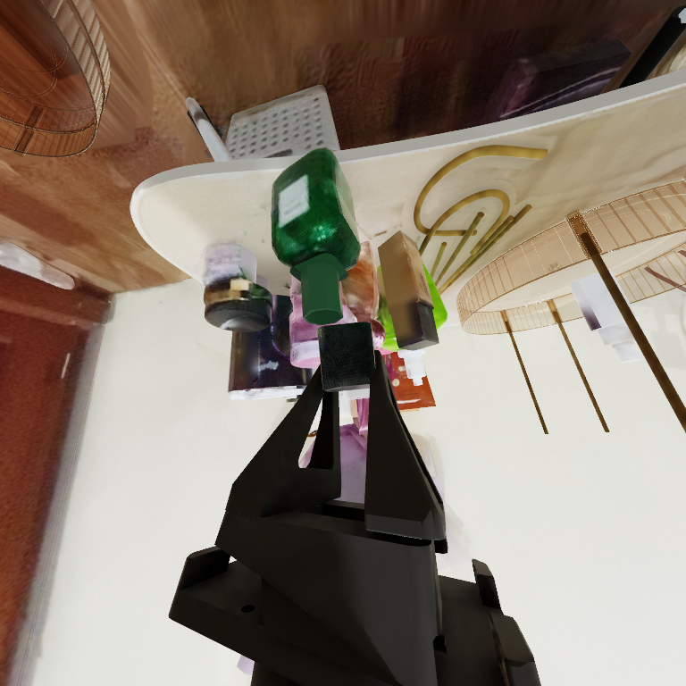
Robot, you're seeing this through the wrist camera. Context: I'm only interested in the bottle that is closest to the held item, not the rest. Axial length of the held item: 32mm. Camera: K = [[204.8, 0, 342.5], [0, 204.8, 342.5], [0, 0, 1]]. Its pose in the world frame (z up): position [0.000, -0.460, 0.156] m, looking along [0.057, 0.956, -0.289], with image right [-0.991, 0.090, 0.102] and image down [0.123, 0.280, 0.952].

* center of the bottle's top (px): (323, 317)
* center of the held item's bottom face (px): (345, 333)
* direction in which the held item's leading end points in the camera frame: [-0.09, -0.95, 0.30]
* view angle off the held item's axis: 70°
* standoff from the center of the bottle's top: 9.4 mm
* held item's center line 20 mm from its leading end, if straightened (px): (348, 366)
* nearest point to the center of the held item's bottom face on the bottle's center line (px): (324, 332)
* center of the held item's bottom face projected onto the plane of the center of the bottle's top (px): (343, 318)
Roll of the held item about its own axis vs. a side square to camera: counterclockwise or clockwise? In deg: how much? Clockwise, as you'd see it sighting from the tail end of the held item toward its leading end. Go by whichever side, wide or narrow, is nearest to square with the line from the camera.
counterclockwise, 1°
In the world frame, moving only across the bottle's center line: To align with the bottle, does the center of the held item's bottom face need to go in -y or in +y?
-y
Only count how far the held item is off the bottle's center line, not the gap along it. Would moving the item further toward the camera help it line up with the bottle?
Yes
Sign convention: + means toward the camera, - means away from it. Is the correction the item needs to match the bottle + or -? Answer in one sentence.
The correction is +.
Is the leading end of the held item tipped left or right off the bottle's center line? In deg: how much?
right, 1°
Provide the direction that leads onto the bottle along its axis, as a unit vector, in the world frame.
[0.00, 0.00, -1.00]
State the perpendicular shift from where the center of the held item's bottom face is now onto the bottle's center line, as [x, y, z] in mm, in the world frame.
[11.2, -5.3, 0.0]
